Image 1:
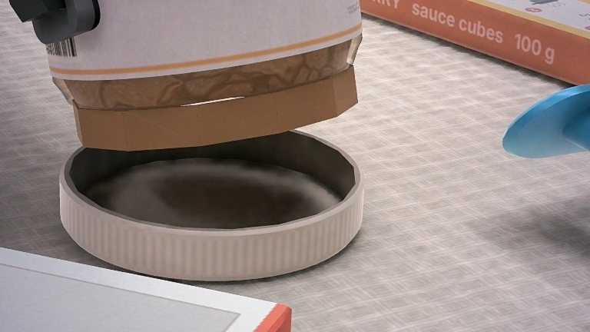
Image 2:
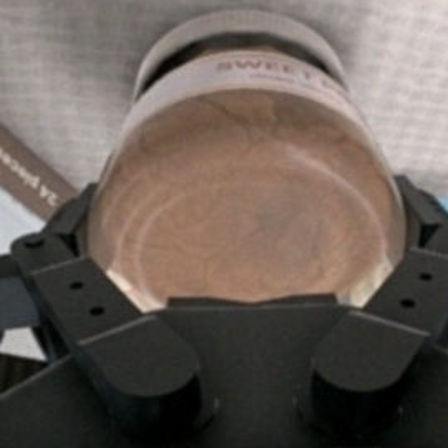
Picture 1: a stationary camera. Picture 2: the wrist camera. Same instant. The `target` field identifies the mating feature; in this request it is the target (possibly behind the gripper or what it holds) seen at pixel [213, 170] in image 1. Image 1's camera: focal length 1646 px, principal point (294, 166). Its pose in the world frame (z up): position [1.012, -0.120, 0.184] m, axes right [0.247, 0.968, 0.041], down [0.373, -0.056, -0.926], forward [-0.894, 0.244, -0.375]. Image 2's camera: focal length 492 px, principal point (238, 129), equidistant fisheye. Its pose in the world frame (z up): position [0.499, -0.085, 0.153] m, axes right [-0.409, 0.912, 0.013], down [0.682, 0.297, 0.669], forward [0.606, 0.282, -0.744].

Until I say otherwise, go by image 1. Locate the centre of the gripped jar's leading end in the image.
(217, 119)
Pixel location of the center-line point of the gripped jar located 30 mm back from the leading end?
(201, 8)
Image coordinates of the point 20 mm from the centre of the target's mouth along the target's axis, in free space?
(215, 101)
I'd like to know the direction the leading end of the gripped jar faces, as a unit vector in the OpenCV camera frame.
[0.13, 0.97, 0.19]
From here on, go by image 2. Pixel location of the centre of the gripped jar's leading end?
(245, 148)
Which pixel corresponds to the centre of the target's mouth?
(241, 121)
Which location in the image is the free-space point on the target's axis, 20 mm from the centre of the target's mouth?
(242, 160)
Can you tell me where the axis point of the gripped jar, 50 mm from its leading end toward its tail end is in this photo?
(246, 240)
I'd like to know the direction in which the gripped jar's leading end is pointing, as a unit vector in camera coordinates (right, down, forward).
[0.00, -0.46, 0.89]
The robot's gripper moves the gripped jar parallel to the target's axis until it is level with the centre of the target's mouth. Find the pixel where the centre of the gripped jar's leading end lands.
(244, 121)
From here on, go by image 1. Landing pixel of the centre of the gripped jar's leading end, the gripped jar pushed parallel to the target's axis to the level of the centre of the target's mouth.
(215, 169)
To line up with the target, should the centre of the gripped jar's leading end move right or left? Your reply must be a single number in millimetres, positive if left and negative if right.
1
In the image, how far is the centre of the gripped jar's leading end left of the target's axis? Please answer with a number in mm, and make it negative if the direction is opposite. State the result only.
-1
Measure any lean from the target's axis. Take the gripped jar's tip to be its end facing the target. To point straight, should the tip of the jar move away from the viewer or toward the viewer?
away
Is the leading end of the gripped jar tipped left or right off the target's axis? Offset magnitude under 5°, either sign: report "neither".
Right
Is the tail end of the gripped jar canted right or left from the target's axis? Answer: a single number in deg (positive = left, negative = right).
9
